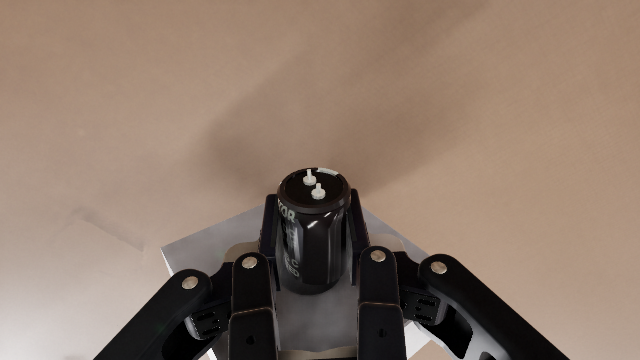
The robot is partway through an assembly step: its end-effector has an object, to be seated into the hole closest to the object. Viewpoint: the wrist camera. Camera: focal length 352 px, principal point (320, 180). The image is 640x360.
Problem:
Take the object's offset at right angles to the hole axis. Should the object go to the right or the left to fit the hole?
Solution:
It should go to the left.

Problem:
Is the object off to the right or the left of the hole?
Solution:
It's off to the right.

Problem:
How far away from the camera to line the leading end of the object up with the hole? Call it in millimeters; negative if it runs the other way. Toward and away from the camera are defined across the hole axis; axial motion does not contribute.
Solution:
-2.2

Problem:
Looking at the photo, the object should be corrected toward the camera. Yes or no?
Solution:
Yes
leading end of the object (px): (317, 260)
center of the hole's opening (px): (309, 268)
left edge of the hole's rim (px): (276, 269)
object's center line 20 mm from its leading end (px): (316, 229)
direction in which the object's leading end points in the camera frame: [0.02, 0.82, 0.58]
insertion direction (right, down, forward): [0.02, 0.83, 0.56]
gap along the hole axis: 2.6 mm
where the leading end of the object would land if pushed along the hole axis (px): (317, 264)
